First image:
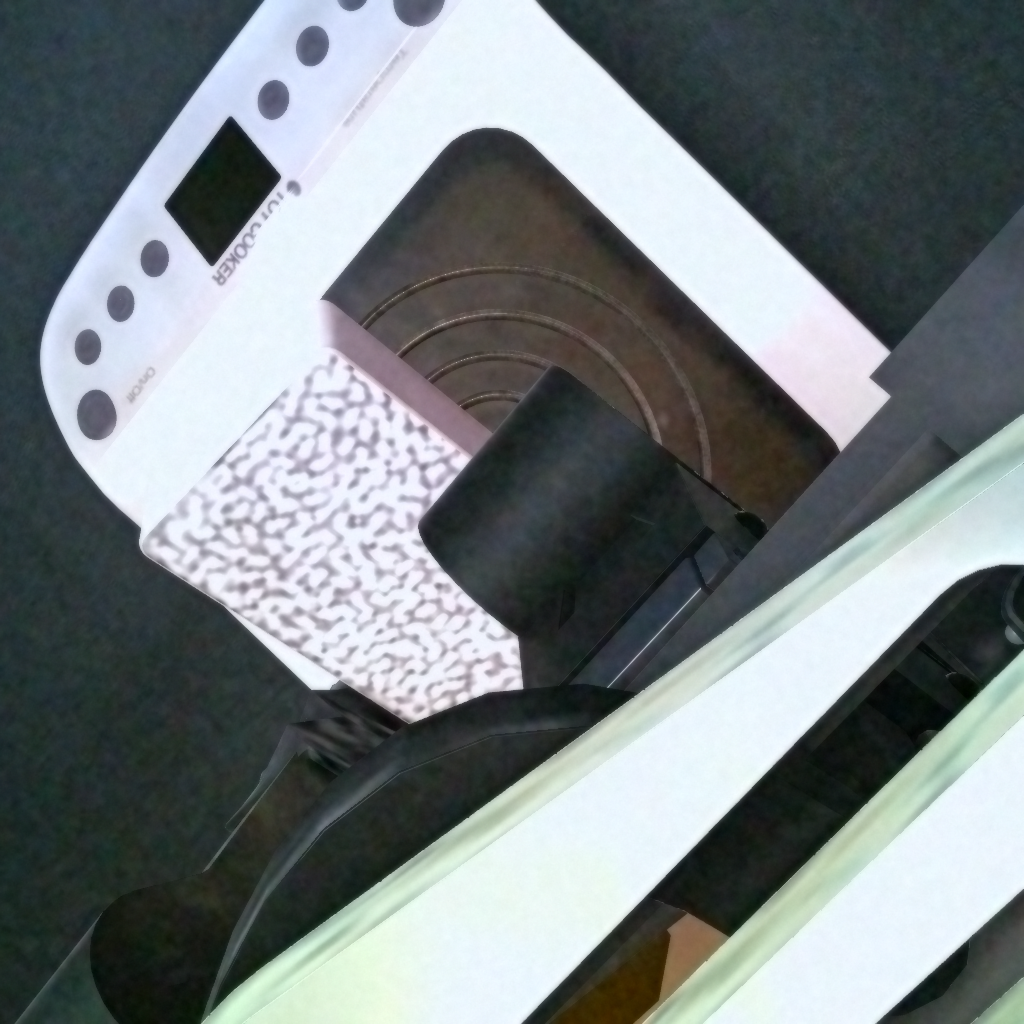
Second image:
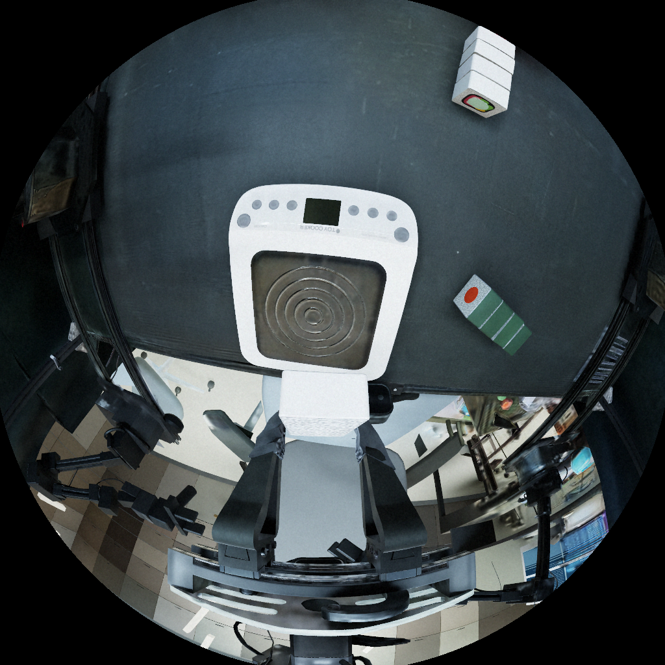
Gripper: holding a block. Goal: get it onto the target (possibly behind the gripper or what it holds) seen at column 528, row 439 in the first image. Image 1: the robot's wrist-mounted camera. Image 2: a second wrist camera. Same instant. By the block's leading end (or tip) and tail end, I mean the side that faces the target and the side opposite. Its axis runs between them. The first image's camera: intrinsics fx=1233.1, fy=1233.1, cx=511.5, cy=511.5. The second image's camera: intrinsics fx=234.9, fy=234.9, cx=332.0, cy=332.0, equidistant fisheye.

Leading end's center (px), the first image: (419, 525)
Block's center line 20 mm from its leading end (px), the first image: (434, 593)
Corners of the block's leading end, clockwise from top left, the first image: (314, 285), (661, 568), (504, 719), (145, 477)
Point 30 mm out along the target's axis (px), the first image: (496, 473)
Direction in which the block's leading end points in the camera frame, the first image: [-0.18, -0.46, 0.87]
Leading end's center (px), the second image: (320, 393)
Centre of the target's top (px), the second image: (324, 317)
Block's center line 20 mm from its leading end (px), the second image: (319, 427)
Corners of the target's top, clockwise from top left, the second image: (249, 230), (419, 249), (381, 383), (258, 367)
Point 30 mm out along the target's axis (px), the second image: (320, 336)
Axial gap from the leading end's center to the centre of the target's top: 90 mm
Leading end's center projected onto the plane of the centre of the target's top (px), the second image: (333, 315)
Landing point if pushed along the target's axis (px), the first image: (541, 408)
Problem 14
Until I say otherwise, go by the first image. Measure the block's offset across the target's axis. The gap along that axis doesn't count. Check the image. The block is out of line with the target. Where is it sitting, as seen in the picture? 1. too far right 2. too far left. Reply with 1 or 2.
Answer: 1
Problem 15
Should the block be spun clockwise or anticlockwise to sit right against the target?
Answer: anticlockwise
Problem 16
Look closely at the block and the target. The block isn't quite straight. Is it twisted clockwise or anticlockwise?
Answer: clockwise
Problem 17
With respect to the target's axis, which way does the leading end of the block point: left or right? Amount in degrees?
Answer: Left, 23°
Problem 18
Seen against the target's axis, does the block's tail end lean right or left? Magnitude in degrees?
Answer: Right, 23°
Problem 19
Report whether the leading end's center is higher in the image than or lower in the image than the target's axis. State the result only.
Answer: Higher
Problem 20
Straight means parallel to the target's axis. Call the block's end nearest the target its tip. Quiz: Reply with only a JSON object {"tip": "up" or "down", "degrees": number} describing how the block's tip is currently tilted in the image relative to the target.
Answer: {"tip": "up", "degrees": 11}
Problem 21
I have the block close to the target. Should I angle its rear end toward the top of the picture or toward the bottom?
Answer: Top
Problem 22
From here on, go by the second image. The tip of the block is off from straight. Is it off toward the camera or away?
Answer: toward
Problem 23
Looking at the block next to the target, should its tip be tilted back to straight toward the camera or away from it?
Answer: Its tip should be tilted back away from the camera.
